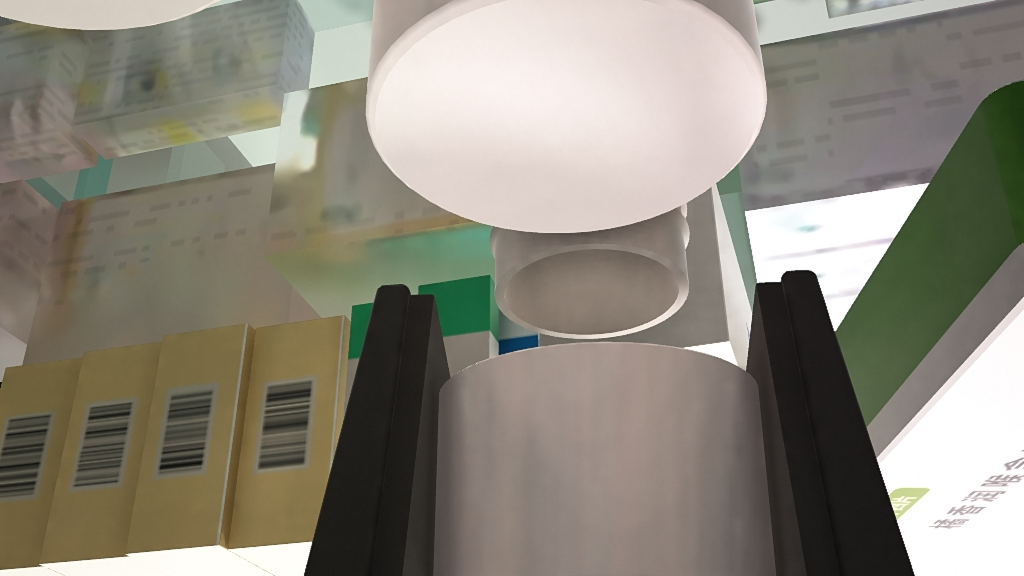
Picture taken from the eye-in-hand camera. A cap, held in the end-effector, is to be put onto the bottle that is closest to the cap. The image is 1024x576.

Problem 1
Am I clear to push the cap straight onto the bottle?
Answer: No. Tilt the cap's rear end 5° nearer to the camera, pivoting on its leading end. Then push it straight on.

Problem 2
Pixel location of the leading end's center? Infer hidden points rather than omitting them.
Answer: (597, 398)

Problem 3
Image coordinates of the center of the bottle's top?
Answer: (591, 294)

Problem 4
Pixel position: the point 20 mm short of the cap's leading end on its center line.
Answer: (602, 558)

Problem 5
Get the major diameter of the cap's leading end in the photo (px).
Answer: 320 px

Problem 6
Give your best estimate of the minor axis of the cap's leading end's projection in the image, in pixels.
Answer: 103 px

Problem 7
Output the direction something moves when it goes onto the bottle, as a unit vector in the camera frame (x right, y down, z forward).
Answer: [0.00, -0.87, 0.50]

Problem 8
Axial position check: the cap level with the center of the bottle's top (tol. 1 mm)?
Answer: No

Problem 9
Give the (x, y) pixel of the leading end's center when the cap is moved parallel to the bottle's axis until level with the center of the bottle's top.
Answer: (592, 293)
